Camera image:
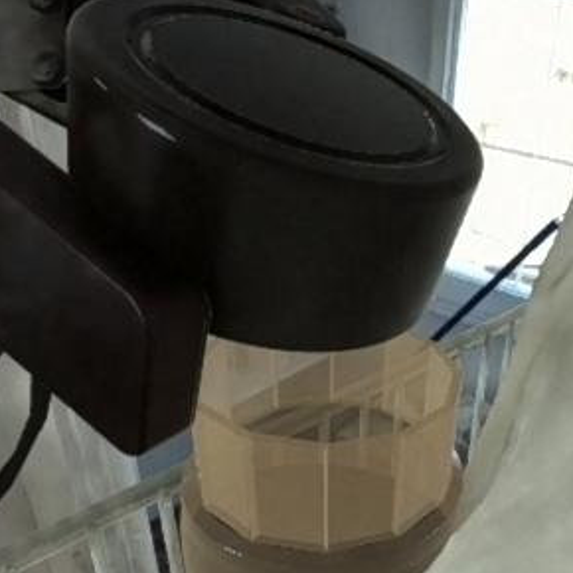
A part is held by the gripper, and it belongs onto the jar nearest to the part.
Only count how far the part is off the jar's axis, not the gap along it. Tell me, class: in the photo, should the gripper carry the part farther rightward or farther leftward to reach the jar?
It should carry it farther rightward.

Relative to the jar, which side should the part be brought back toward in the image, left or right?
Right

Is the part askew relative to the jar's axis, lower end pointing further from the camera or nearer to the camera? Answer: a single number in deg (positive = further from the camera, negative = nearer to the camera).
12

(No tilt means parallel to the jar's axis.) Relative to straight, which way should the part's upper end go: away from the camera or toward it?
Its upper end should go away from the camera.

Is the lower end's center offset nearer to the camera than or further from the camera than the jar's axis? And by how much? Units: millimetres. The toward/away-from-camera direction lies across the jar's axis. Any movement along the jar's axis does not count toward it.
3.5 mm further
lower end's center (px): (270, 239)
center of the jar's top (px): (327, 368)
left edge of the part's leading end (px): (71, 194)
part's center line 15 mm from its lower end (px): (293, 128)

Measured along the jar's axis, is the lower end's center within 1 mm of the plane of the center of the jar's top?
no
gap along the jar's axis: 17.3 mm
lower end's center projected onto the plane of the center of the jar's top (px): (276, 357)
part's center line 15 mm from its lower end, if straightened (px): (263, 114)
